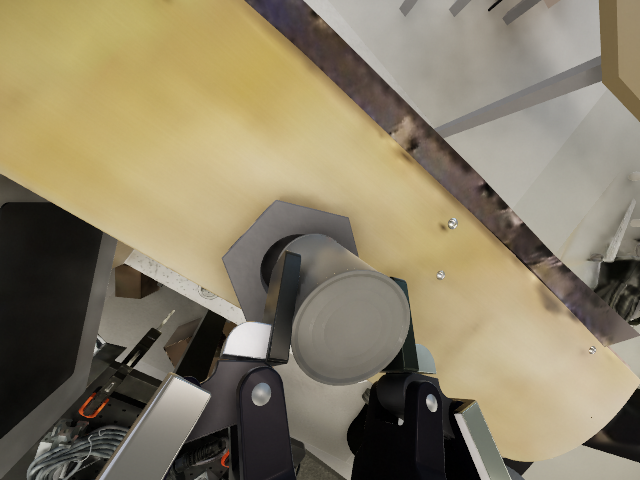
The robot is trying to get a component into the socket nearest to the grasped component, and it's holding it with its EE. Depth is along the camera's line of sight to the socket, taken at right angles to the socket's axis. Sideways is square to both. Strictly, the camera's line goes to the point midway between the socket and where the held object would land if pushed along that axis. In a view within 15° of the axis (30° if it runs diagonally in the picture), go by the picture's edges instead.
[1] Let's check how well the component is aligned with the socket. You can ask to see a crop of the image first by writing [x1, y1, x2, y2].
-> [230, 230, 390, 390]
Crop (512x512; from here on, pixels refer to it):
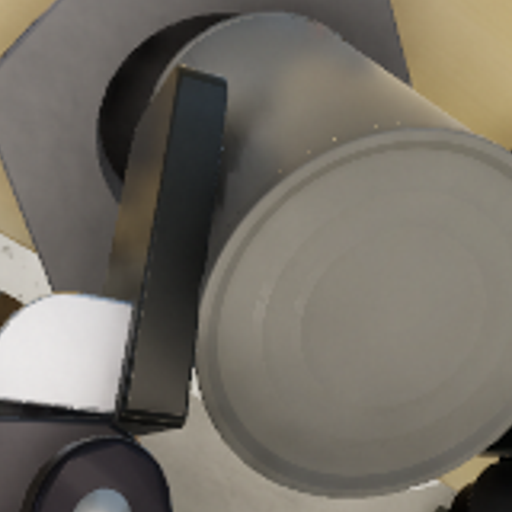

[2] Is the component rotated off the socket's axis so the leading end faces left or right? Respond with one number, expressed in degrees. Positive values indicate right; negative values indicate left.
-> 0

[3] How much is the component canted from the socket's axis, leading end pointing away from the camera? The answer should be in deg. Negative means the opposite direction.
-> -4

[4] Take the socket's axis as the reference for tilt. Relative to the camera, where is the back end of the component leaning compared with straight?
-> Away from the camera
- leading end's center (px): (264, 127)
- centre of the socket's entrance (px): (221, 133)
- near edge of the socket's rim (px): (161, 29)
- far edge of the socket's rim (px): (277, 230)
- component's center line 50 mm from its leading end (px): (359, 266)
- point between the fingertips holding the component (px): (339, 126)
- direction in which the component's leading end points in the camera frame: [-0.25, -0.21, 0.94]
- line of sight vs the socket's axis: 18°
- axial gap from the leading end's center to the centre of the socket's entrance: 3.6 mm
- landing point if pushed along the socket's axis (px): (261, 122)
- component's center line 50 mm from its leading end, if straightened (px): (345, 245)
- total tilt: 4°
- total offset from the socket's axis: 7.6 mm
